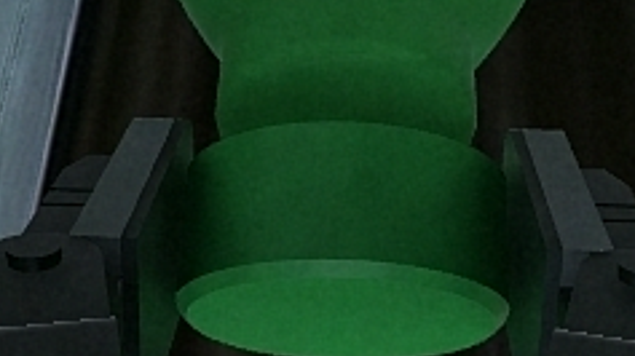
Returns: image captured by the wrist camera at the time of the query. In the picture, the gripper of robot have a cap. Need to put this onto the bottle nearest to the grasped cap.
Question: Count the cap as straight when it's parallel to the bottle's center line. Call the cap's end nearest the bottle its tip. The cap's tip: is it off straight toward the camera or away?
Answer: Toward, by 14°.
